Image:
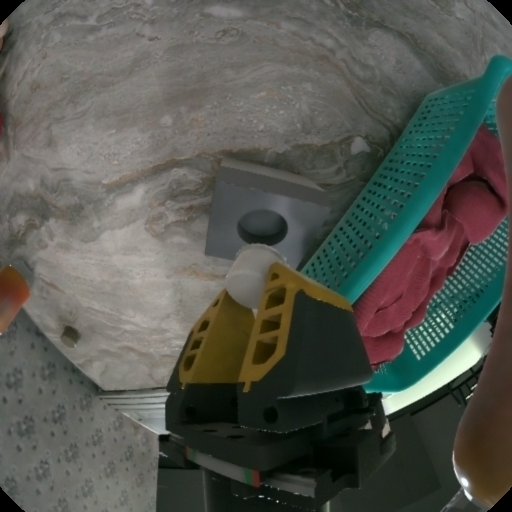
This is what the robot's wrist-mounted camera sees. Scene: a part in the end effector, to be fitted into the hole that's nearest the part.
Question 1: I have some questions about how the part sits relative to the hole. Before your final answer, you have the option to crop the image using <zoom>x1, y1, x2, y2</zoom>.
<zoom>170, 150, 330, 310</zoom>
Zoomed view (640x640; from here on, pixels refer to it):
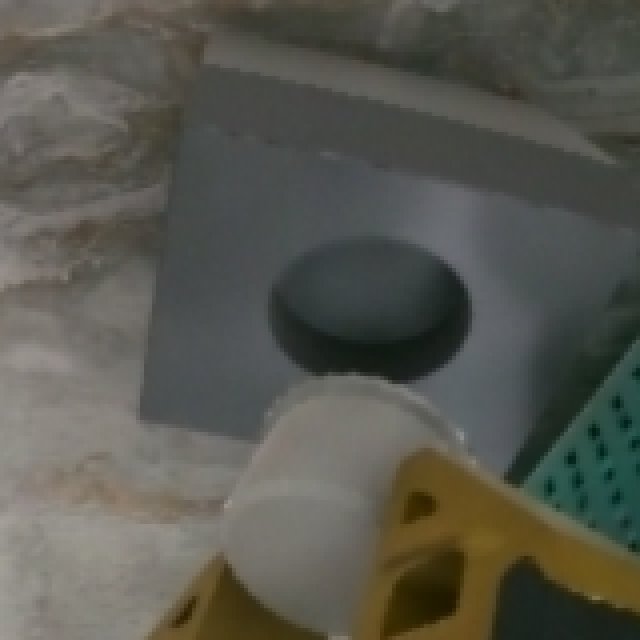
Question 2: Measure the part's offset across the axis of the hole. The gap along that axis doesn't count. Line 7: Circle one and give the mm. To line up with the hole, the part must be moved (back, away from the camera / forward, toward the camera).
Back, away from the camera, 7 mm
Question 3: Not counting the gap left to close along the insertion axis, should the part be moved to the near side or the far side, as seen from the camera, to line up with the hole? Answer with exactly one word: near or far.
far
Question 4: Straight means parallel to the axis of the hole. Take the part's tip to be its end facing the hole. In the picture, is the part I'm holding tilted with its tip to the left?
No
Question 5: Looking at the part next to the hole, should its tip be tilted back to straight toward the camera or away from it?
Its tip should be tilted back toward the camera.
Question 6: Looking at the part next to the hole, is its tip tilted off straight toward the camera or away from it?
Its tip is tilted off away from the camera.
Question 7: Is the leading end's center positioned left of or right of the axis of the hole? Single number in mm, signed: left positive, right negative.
-1
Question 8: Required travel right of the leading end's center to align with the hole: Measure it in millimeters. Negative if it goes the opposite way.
-1
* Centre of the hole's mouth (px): (369, 317)
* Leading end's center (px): (368, 466)
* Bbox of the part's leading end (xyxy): [262, 373, 480, 547]
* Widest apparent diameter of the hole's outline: 205 px
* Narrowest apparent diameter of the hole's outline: 151 px
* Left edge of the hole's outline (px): (266, 315)
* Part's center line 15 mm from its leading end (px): (336, 539)
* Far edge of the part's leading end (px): (361, 543)
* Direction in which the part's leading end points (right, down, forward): [0.30, -0.62, 0.73]
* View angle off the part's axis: 45 degrees
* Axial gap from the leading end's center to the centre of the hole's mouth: 39 mm
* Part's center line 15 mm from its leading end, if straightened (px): (365, 553)
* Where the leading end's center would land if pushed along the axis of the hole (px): (373, 288)
